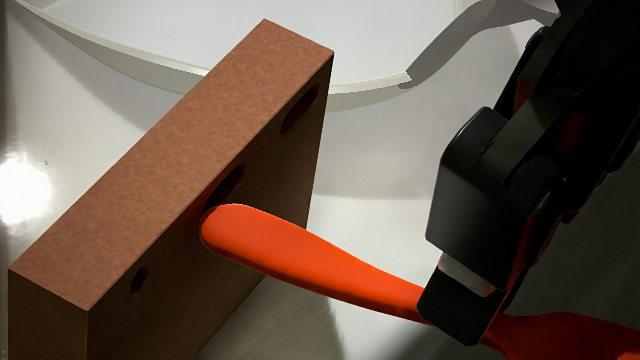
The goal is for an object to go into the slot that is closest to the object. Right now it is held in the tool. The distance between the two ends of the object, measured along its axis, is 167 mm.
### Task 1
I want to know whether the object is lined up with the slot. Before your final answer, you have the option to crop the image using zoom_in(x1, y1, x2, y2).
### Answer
zoom_in(120, 10, 470, 360)
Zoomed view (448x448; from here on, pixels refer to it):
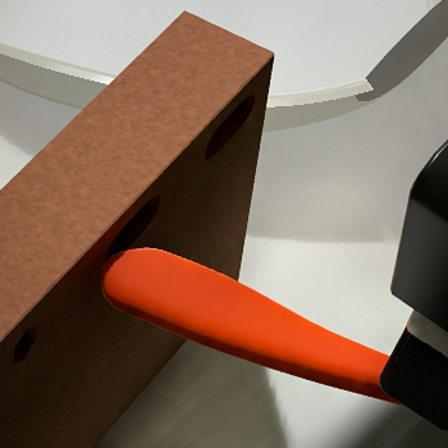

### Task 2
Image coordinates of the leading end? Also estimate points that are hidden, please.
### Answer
[107, 268]

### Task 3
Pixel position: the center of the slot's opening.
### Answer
[133, 229]

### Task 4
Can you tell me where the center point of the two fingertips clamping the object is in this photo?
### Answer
[436, 384]

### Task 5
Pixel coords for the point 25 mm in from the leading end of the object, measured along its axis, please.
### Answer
[193, 299]

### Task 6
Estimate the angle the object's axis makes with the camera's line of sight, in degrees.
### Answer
65

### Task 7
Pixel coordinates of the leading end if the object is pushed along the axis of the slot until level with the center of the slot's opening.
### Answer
[98, 264]

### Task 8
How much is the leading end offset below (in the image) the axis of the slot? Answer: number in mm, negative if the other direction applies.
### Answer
11.9

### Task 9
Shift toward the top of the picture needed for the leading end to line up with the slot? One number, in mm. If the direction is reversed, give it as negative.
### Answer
11.9

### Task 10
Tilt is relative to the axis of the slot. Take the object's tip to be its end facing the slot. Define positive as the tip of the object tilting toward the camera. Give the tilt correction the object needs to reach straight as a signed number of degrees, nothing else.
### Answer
6

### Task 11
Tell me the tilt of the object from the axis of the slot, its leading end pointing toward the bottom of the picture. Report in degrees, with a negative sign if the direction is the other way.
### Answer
7

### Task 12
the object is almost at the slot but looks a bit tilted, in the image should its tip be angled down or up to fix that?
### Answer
its tip should be angled up.

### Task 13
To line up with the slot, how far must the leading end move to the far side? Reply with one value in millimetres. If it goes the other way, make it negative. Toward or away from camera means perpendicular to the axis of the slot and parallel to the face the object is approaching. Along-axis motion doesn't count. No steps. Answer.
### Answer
11.3
